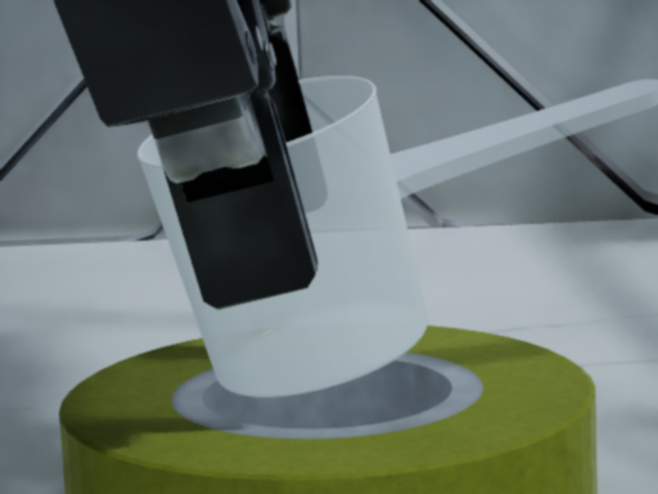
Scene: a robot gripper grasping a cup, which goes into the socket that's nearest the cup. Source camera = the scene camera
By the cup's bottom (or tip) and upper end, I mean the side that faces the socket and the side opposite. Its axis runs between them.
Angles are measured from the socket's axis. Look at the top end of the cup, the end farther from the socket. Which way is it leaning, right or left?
Left

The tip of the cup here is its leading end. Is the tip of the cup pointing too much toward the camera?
No

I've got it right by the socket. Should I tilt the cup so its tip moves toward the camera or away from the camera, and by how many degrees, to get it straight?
Tip toward the camera, 5°

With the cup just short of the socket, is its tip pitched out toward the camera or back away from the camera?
Back away from the camera
